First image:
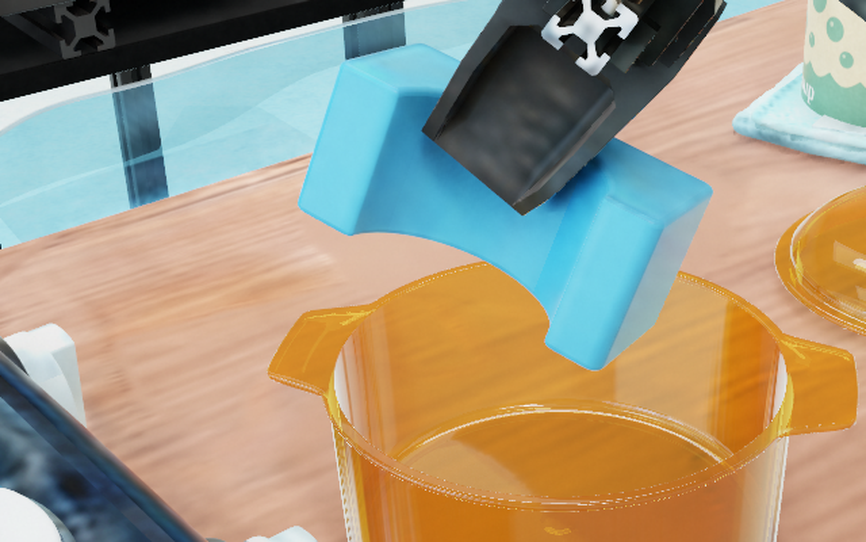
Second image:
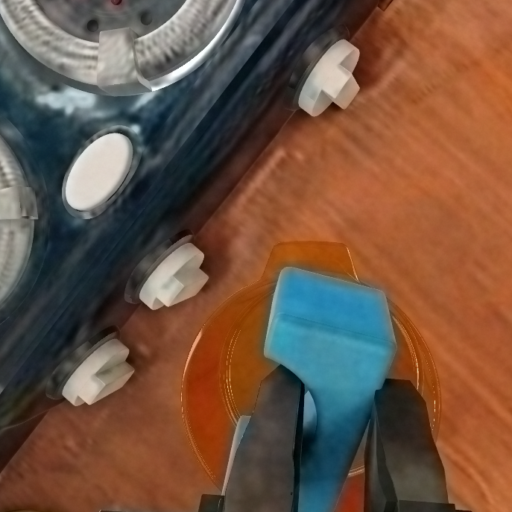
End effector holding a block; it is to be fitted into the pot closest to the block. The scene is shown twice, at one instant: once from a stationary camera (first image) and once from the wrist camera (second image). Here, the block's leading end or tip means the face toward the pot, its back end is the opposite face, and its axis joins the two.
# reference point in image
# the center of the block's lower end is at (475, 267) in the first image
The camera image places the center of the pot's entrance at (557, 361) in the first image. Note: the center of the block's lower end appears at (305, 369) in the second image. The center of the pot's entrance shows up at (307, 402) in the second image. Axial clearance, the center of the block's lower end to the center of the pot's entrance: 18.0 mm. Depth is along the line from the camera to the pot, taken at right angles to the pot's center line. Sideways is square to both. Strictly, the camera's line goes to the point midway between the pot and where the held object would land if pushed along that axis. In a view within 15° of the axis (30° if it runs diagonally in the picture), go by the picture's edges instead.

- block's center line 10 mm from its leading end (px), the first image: (493, 220)
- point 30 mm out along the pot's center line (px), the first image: (555, 216)
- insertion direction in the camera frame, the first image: [0.05, 0.89, 0.46]
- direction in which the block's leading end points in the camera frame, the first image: [-0.31, 0.85, 0.42]
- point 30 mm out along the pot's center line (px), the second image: (293, 431)
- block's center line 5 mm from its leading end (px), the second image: (305, 379)
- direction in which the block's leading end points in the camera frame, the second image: [0.01, -0.38, 0.92]
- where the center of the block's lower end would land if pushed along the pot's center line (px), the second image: (313, 357)
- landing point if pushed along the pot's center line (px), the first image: (479, 350)
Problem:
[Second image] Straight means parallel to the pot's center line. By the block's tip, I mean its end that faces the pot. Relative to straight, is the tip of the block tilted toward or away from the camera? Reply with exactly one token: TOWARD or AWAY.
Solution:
TOWARD
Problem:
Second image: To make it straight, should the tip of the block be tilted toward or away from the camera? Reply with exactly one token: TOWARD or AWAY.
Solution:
AWAY
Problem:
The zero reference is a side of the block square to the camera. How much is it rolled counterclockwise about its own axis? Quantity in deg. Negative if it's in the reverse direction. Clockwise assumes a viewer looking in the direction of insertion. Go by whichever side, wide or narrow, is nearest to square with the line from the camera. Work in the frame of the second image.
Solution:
-13
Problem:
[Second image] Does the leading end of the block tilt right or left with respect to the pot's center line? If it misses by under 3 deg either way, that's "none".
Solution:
left
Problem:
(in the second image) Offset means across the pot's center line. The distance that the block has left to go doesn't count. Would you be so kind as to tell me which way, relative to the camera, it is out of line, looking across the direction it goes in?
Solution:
Toward the camera
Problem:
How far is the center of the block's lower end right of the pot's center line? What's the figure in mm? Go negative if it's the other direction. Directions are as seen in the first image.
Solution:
-14.7
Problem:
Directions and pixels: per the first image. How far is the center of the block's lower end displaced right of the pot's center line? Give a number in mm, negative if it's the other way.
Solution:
-14.7
